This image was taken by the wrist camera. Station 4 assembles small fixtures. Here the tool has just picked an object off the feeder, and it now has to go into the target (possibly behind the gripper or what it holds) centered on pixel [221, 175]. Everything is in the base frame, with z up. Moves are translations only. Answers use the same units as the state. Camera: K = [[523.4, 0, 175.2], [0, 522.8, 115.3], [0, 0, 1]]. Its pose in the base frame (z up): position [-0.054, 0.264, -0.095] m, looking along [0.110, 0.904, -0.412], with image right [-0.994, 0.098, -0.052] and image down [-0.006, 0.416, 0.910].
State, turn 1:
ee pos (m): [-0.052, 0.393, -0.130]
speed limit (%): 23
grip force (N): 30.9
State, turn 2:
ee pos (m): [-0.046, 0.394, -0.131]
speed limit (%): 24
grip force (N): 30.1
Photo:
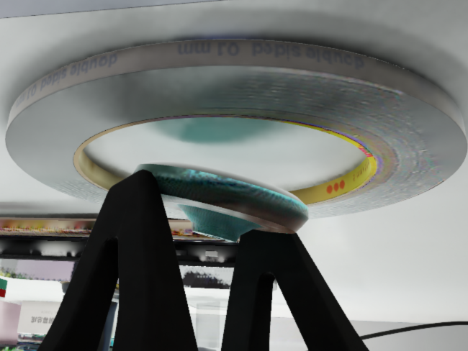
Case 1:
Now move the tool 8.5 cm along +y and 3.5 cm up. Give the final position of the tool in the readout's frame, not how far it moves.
[-0.046, 0.479, -0.096]
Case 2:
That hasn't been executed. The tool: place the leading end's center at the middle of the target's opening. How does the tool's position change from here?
[0.001, 0.015, -0.006]
